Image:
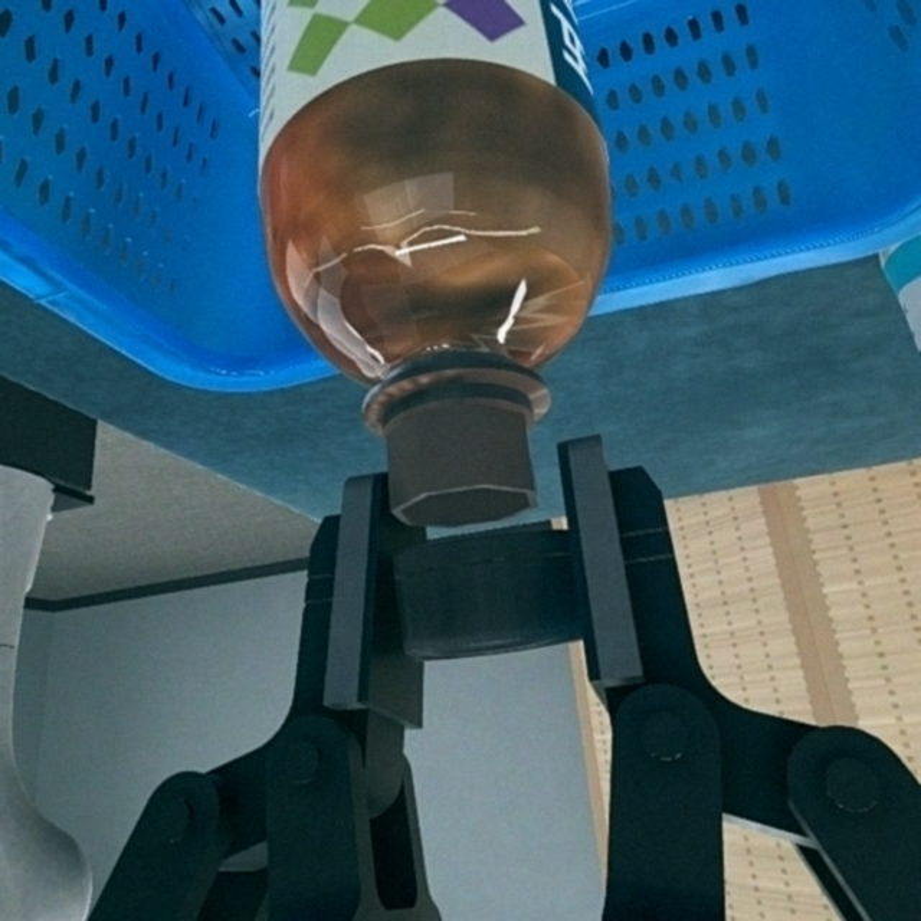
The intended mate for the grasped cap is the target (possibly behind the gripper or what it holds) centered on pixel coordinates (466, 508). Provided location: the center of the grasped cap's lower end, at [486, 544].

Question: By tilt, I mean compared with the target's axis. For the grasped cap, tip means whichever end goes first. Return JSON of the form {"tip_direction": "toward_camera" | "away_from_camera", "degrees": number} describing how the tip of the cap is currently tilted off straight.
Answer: {"tip_direction": "toward_camera", "degrees": 7}
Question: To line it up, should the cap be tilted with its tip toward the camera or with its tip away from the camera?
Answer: Tilt it 7° with its tip away from the camera.
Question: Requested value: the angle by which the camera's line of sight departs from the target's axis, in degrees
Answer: 74
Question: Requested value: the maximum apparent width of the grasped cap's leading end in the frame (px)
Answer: 189
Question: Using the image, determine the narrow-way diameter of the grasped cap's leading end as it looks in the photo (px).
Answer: 18
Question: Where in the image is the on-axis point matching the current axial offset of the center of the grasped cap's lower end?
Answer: [470, 545]
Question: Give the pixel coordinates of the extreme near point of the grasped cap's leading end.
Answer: [486, 534]
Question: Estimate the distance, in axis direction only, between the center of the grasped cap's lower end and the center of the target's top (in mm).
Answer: 6.2
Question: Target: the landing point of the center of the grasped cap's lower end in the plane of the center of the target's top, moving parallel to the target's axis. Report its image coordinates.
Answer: [482, 507]
